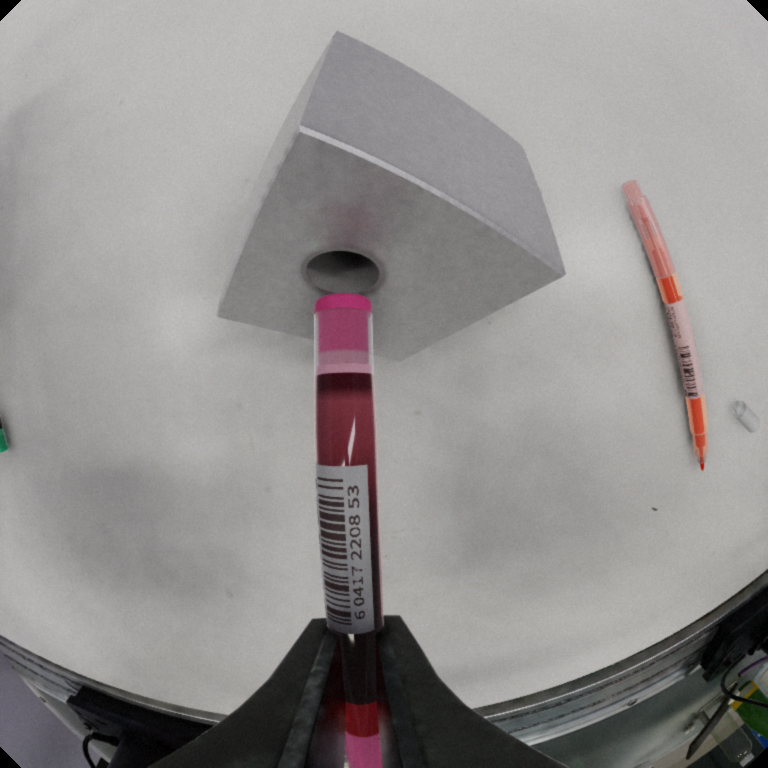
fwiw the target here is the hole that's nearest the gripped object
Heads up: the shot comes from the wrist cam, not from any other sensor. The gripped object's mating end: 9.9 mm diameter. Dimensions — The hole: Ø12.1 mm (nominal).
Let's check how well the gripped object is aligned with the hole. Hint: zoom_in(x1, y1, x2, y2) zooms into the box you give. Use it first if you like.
zoom_in(150, 160, 480, 490)
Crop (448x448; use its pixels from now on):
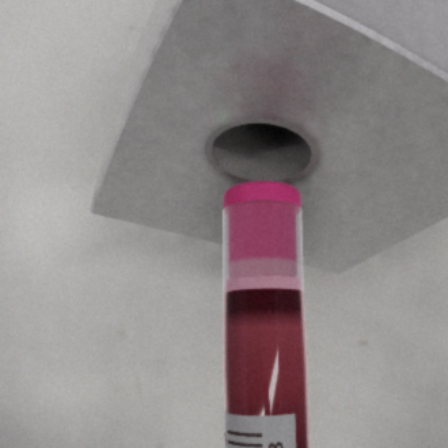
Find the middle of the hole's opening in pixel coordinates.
(261, 154)
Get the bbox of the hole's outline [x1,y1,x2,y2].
[211, 123, 311, 180]
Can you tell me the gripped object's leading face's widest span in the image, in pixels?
78
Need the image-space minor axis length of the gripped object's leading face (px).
23
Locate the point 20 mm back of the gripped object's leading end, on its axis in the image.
(264, 351)
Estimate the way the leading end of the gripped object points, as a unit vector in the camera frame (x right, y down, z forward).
[-0.03, -1.00, 0.07]
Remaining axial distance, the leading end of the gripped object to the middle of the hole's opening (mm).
2.6 mm
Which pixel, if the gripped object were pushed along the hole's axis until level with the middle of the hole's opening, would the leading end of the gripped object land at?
(263, 174)
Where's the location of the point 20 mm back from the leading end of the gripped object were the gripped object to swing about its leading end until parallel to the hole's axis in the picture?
(252, 347)
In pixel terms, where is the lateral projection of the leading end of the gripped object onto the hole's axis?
(259, 172)
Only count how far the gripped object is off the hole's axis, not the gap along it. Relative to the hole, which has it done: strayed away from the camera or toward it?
away
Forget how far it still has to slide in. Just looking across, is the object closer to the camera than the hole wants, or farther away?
farther away
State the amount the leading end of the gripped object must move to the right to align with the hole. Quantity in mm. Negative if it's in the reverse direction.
-0.5
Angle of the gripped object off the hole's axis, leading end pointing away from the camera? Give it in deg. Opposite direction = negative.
-14
